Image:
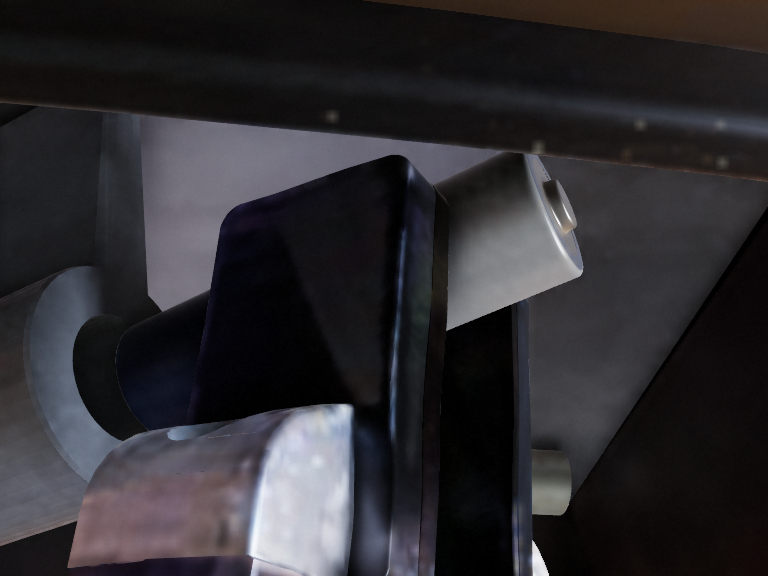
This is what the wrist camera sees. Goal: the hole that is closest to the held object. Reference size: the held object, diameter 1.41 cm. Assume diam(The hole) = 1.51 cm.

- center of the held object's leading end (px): (156, 382)
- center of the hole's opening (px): (122, 377)
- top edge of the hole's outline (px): (98, 314)
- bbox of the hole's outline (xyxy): [72, 314, 166, 442]
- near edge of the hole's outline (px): (79, 393)
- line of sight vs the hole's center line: 52°
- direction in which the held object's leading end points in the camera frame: [-0.87, 0.38, 0.33]
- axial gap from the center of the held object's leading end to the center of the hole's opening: 1.9 mm
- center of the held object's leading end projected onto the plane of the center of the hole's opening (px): (143, 387)
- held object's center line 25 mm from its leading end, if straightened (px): (343, 310)
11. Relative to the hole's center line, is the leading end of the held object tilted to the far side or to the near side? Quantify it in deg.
near side, 1°
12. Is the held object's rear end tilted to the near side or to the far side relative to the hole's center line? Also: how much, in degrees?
far side, 1°
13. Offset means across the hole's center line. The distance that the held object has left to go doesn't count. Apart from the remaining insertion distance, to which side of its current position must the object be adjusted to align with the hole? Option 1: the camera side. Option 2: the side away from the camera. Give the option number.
1
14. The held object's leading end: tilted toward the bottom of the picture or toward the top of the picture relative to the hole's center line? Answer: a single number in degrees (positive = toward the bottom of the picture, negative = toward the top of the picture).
2
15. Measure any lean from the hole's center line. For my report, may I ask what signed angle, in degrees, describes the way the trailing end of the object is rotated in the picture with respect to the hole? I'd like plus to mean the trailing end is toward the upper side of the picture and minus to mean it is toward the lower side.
+2°
